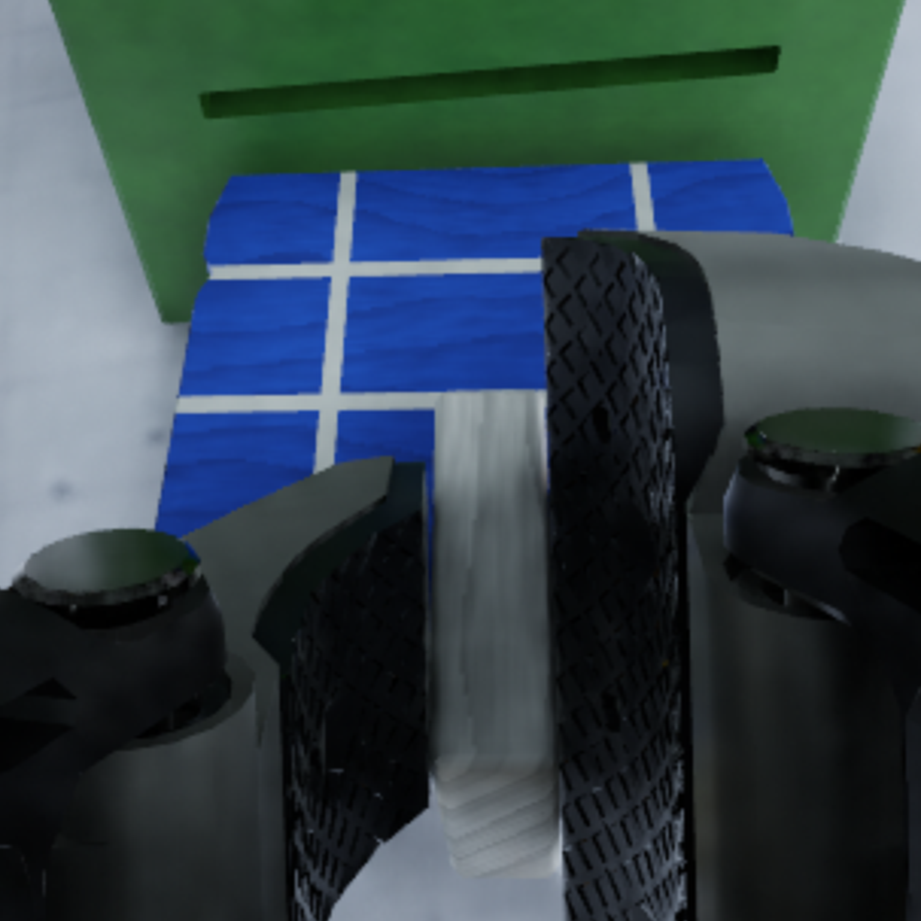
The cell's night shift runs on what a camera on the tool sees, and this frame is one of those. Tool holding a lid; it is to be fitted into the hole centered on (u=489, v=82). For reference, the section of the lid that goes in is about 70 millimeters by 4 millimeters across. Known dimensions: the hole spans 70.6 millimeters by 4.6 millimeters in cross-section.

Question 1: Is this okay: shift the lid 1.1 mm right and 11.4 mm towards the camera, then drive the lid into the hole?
No. Swing the lid's back end 5° right, pivoting on its leading end. Then make that move, and guide it straight in.
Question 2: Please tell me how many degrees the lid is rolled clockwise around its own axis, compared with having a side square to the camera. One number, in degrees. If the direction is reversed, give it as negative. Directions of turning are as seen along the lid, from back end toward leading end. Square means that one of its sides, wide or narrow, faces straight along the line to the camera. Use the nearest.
-1
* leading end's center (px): (492, 175)
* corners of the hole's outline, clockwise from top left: (197, 93), (781, 45), (776, 72), (204, 119)
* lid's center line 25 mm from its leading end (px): (495, 341)
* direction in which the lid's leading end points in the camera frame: [0.03, -0.73, 0.68]
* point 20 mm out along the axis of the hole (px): (506, 207)
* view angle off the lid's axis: 48°
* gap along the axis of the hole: 5.0 mm
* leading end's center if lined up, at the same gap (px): (493, 111)
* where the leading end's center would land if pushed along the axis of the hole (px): (489, 147)
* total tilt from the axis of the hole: 5°
